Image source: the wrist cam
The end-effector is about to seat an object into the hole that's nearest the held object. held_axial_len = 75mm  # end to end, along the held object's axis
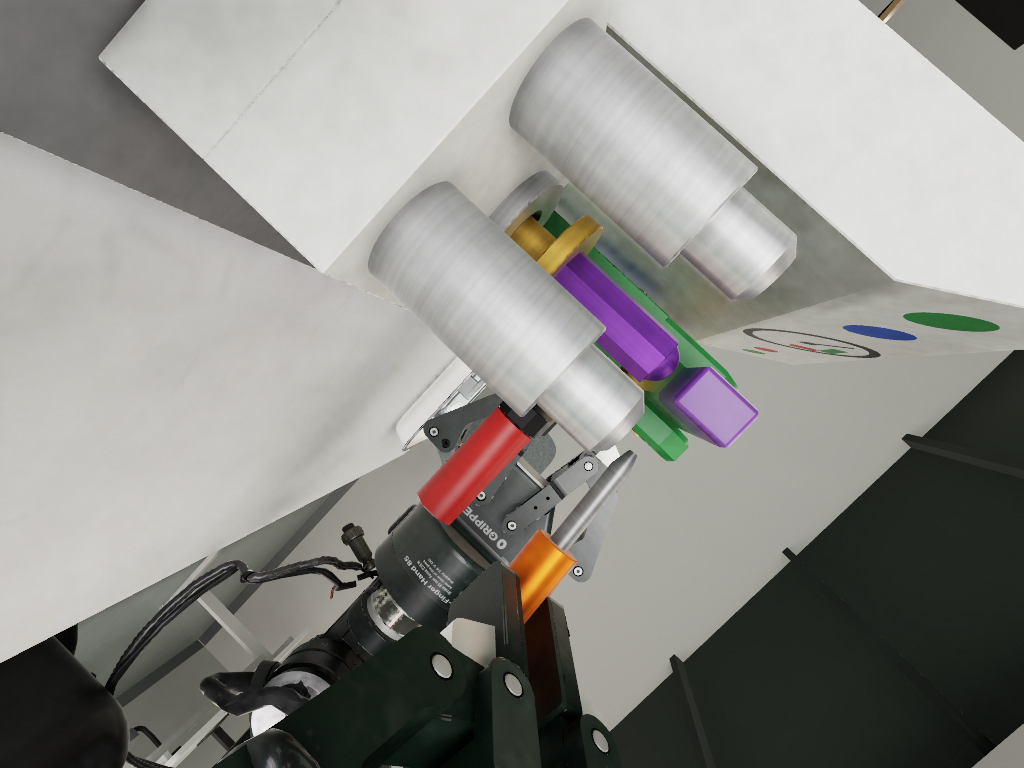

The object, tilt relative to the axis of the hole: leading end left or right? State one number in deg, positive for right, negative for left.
-4.9

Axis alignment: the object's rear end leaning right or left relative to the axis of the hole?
right

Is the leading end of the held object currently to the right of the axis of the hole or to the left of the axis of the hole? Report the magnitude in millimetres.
right, 4 mm

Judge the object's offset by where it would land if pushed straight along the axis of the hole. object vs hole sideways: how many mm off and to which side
4 mm, right

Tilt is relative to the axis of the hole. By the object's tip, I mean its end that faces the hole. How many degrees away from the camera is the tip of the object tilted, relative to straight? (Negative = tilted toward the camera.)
4.2°

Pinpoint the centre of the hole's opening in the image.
(634, 431)

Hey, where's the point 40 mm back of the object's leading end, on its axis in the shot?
(542, 564)

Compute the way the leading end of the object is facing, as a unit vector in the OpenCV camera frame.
[0.64, -0.77, 0.03]

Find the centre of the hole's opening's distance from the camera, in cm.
16.8 cm

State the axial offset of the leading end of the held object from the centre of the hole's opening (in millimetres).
4 mm

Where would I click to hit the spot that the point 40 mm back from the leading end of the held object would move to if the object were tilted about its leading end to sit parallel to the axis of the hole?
(534, 554)

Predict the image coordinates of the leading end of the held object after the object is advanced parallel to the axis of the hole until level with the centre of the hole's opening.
(644, 441)
